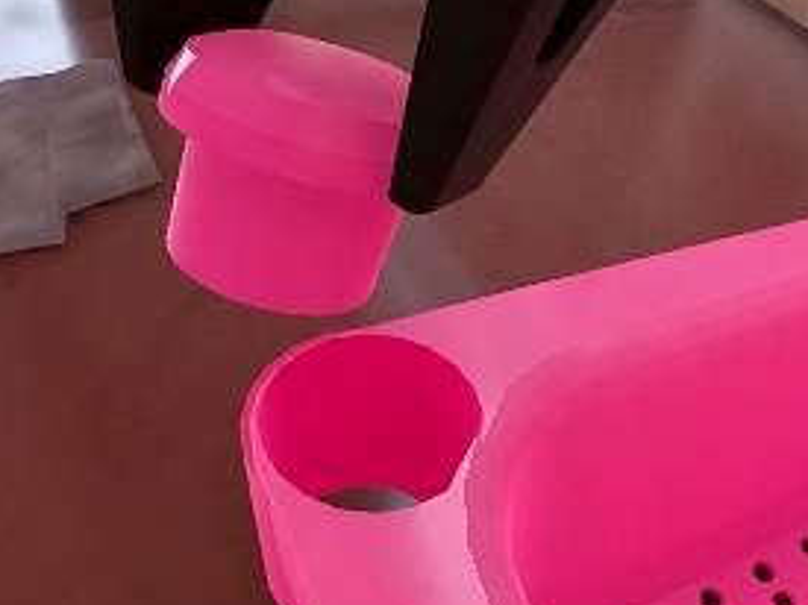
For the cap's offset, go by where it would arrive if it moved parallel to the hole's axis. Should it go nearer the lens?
Yes
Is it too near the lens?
No
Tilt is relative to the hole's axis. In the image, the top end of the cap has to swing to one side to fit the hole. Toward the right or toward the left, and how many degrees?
Toward the left, 17°
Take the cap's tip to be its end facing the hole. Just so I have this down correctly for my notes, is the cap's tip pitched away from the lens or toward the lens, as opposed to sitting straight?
Toward
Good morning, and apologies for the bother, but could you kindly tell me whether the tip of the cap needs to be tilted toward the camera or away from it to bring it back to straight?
Away
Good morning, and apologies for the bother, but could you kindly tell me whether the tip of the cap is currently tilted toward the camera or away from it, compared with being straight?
Toward
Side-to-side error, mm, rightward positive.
-10.0 mm
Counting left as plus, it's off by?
10.0 mm
